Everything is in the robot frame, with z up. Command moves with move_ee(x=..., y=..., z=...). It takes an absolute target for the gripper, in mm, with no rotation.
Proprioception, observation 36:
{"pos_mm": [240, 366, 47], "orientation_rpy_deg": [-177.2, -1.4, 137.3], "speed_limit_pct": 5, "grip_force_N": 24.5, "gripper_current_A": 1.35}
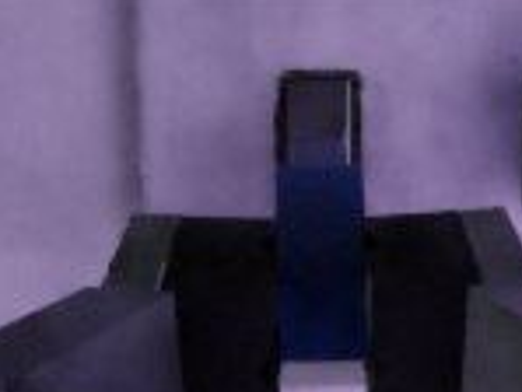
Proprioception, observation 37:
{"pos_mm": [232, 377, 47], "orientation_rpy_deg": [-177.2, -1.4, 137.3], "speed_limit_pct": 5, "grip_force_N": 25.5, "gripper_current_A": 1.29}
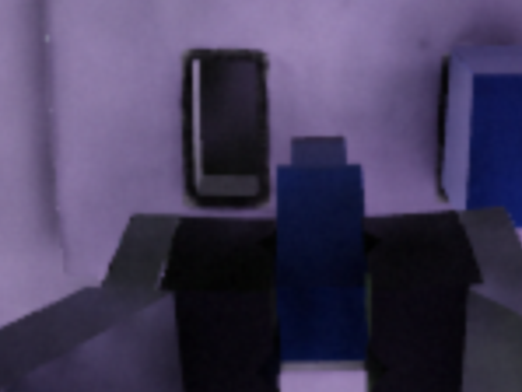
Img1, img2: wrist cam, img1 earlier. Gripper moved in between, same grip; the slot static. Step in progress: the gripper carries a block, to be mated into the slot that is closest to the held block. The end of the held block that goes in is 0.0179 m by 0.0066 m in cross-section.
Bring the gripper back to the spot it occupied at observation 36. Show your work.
Now at [232, 377, 47]
Move by [8, -11, 0]
x: 232 + 8 = 240
y: 377 - 11 = 366
z: 47 + 0 = 47
=> move_ee(x=240, y=366, z=47)
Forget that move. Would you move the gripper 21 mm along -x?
move_ee(x=211, y=377, z=47)
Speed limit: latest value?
5%
